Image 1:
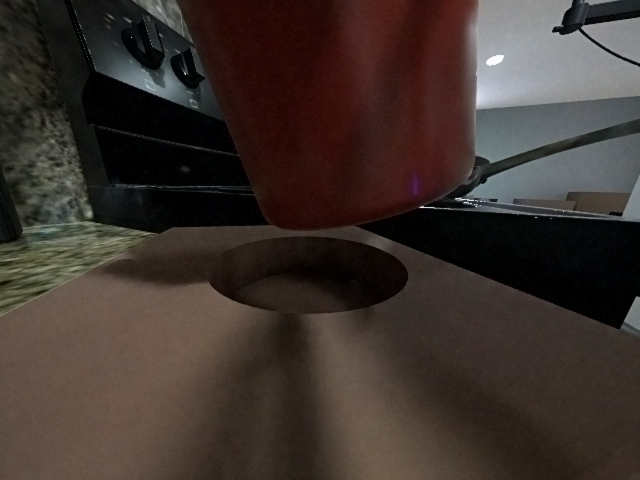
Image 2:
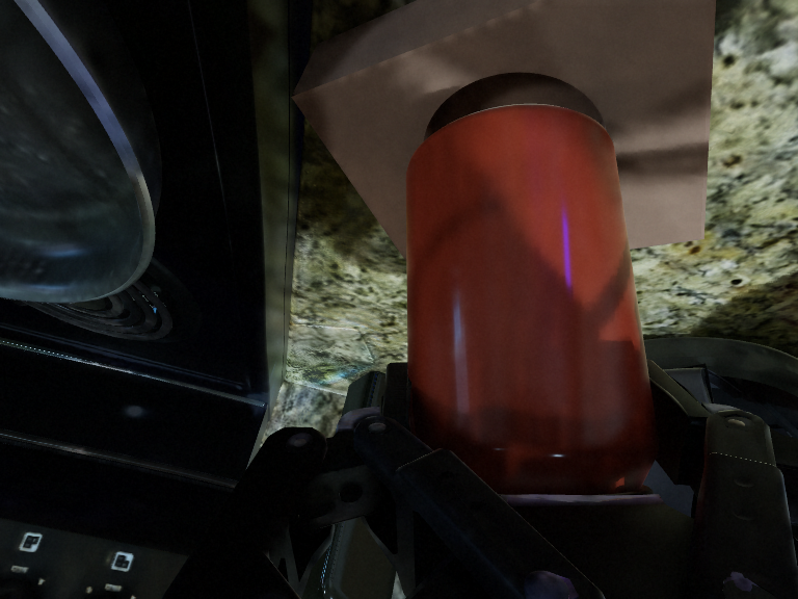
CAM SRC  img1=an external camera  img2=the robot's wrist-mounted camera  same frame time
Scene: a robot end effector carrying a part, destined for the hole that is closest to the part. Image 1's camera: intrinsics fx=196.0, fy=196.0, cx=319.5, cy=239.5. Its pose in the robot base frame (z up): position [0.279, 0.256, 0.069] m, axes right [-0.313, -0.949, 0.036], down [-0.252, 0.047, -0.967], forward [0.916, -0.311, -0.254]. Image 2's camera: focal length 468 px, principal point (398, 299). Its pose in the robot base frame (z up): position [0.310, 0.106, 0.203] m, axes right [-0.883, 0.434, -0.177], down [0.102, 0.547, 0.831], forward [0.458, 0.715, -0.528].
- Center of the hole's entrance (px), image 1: (310, 257)
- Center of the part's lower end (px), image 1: (357, 196)
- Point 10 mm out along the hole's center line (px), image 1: (310, 234)
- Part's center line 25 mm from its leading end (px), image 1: (342, 125)
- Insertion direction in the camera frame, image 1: [-0.04, 0.97, 0.25]
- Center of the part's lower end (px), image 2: (504, 164)
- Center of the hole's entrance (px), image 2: (510, 156)
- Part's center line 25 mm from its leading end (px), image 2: (509, 228)
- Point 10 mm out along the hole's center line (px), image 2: (509, 172)
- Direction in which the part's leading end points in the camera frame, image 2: [0.00, -0.96, 0.28]
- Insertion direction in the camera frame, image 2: [0.18, -0.83, 0.53]
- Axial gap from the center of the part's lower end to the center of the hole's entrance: 2.56 cm
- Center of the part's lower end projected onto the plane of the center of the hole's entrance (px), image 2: (508, 120)
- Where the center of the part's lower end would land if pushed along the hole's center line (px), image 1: (352, 257)

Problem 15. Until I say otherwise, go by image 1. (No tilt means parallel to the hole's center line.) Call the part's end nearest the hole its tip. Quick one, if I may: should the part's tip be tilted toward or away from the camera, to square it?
Toward

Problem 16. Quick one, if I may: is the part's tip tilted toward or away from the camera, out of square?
Away

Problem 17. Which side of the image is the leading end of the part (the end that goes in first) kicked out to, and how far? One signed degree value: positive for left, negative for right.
-17°

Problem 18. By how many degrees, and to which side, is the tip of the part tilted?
17° to the right

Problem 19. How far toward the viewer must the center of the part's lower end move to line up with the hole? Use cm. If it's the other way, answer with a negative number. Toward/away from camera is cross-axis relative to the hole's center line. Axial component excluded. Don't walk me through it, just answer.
0.31
